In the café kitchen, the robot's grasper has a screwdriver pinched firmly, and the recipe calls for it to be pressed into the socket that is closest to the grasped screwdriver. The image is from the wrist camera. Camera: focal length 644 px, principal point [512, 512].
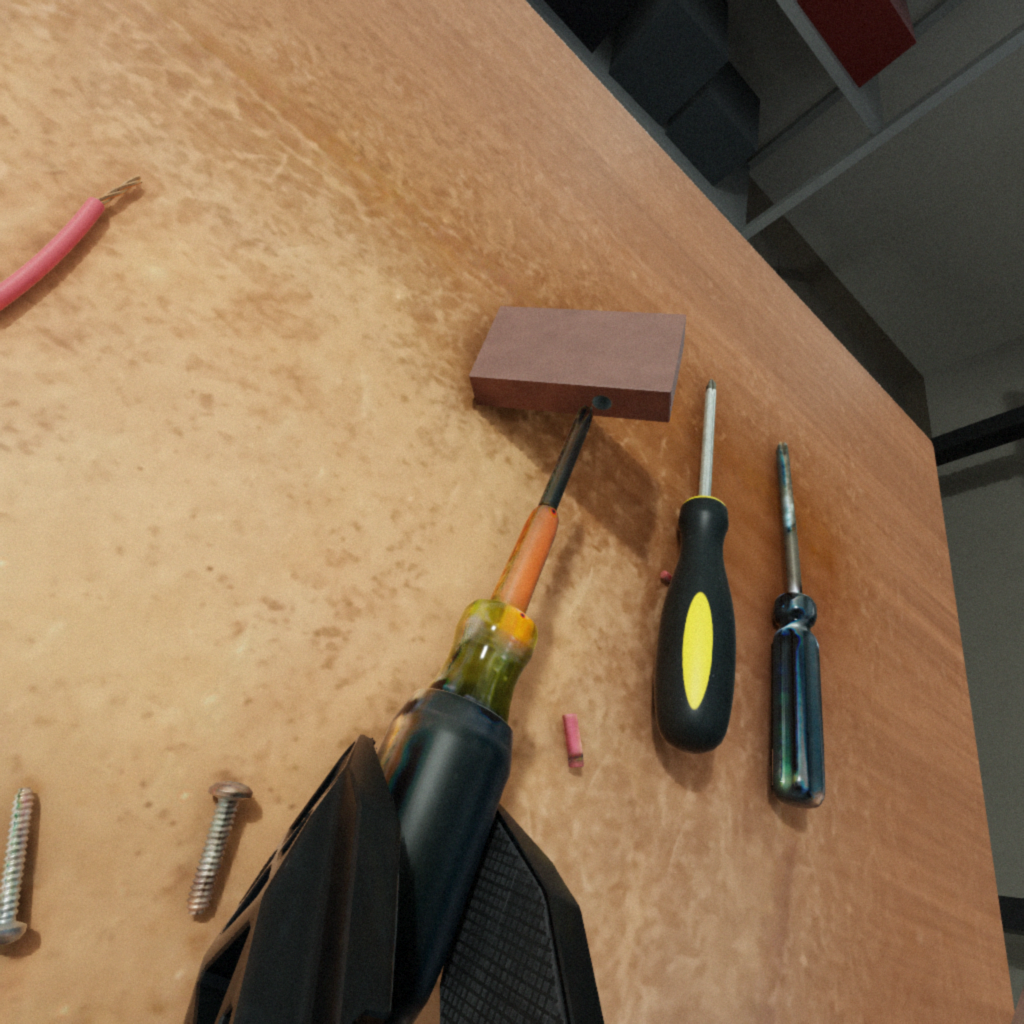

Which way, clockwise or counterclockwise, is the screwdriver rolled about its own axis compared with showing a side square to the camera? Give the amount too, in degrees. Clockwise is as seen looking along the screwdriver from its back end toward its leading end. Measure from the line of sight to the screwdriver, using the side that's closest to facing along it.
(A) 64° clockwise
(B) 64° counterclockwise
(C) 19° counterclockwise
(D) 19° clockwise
C

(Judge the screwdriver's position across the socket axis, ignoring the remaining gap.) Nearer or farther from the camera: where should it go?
farther

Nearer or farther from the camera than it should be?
nearer

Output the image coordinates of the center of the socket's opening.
[601, 402]

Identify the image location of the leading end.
[588, 408]

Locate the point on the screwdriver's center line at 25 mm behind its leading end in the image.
[560, 474]

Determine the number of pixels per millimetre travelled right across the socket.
3.5

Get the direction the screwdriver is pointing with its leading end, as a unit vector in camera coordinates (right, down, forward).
[0.35, -0.77, 0.53]

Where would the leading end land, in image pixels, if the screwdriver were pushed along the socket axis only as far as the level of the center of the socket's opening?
[592, 392]

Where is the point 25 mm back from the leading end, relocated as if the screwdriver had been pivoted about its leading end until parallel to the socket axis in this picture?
[568, 476]

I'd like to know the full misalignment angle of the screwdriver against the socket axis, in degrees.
5

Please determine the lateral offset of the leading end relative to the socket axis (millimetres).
4
